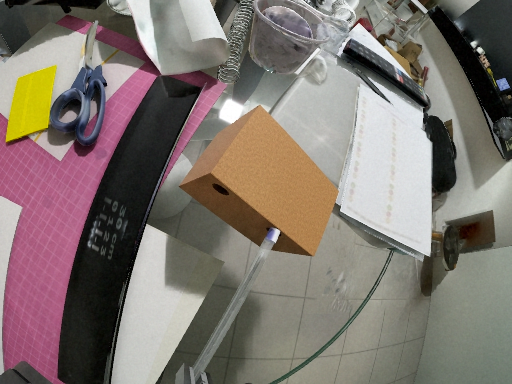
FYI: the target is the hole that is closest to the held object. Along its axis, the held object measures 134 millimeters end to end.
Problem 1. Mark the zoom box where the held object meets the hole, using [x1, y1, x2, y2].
[230, 190, 330, 290]
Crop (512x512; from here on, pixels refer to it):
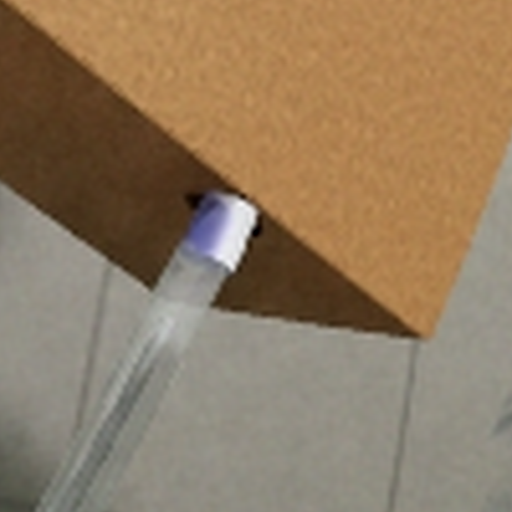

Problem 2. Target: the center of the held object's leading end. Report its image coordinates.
(231, 202)

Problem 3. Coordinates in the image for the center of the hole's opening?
(224, 215)

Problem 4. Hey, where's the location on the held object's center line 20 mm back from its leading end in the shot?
(165, 333)

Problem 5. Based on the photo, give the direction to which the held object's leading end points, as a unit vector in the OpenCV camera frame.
[0.45, -0.79, 0.42]

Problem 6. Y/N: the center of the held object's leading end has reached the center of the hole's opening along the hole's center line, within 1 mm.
yes

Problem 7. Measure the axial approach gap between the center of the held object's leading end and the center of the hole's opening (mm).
0

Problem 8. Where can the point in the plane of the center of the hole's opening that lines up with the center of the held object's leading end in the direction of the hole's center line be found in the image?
(231, 202)

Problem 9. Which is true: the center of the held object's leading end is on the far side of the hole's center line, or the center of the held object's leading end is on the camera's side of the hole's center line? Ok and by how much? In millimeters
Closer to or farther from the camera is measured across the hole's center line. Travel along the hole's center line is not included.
Can't tell exactly from this view: probably between 11 mm to the camera's side and 0 mm. I'd look again from closer, or from another side.

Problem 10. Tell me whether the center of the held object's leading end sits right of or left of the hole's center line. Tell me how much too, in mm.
0 mm
